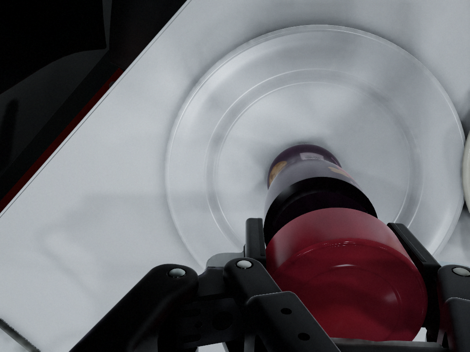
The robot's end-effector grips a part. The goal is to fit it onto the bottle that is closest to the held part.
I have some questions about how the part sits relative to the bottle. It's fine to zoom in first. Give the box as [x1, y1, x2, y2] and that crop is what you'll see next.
[230, 112, 470, 352]
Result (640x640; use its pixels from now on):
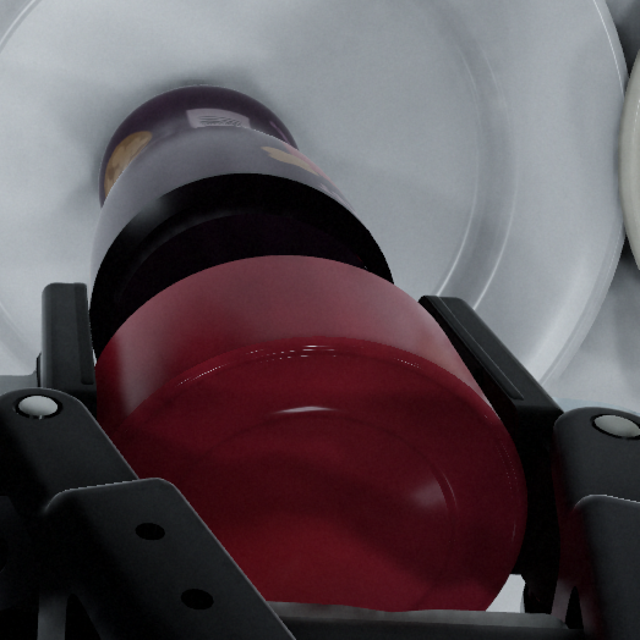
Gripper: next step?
Swing the part's back end 8.8° to the near side, pivoting on its leading end. Shift the part 1 mm to the near side. Then push it straight on.
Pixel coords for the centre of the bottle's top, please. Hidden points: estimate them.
(249, 347)
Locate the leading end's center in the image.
(271, 425)
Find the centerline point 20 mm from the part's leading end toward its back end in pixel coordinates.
(301, 525)
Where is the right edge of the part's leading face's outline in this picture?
(462, 375)
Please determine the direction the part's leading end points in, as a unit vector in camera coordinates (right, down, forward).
[0.04, -0.37, 0.93]
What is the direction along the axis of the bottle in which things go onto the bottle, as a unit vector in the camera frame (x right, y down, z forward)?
[0.09, -0.22, 0.97]
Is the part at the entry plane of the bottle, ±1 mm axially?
No
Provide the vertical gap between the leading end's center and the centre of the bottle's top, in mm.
25 mm
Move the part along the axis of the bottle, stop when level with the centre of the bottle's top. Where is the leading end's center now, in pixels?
(249, 352)
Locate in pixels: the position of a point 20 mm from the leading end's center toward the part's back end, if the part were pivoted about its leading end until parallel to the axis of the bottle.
(294, 502)
